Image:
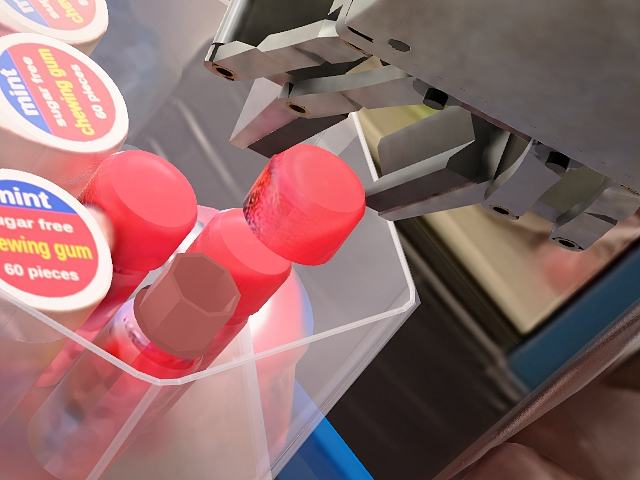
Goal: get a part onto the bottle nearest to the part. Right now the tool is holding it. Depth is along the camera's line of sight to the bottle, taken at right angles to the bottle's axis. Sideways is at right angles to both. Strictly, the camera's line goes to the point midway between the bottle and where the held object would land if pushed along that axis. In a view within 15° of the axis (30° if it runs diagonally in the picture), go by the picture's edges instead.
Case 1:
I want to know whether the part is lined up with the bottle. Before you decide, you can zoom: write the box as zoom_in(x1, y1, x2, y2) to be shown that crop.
zoom_in(60, 120, 360, 420)
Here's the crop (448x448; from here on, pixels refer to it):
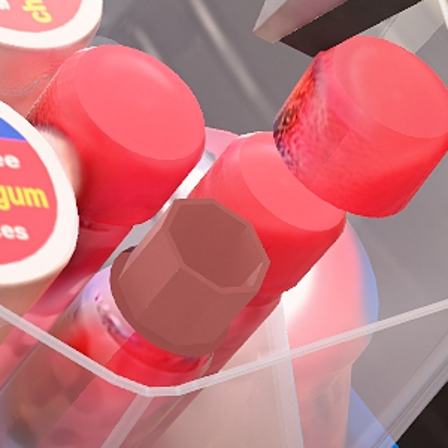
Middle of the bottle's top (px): x=216, y=245
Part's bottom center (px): x=342, y=159
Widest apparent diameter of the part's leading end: 158 px
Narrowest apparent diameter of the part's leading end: 90 px
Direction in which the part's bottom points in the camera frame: [-0.49, 0.66, 0.57]
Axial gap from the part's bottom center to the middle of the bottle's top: 32.1 mm
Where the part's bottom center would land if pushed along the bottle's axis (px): x=252, y=261

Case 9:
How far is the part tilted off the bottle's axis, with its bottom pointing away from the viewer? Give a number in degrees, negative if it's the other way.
-1.1

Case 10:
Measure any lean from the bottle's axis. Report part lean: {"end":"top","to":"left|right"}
{"end":"top","to":"left"}

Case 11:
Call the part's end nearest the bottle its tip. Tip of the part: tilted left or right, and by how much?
Right by 4.5°
